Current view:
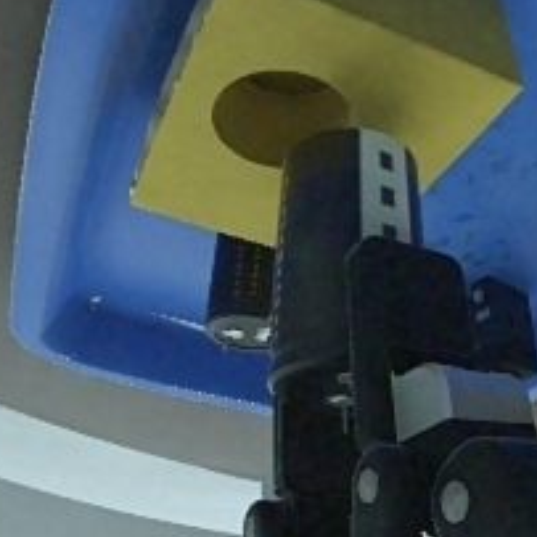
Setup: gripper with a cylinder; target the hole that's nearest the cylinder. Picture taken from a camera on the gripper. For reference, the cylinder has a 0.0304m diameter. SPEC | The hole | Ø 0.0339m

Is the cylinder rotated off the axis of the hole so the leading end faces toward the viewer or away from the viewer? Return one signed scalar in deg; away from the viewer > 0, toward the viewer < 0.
0
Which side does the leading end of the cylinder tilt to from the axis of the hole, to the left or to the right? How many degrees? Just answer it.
0 deg
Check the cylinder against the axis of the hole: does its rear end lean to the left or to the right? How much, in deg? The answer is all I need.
0 deg
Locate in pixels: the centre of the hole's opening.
(282, 123)
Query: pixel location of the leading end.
(350, 170)
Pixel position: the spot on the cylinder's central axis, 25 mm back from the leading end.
(350, 266)
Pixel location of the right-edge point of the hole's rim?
(354, 127)
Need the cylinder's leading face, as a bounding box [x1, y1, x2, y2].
[282, 124, 417, 210]
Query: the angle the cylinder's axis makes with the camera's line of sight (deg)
51
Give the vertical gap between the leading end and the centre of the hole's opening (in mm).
12.3
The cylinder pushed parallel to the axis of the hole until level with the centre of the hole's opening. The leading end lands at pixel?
(350, 130)
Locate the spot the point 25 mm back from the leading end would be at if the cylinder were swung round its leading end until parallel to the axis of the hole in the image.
(349, 266)
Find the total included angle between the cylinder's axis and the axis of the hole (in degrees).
0
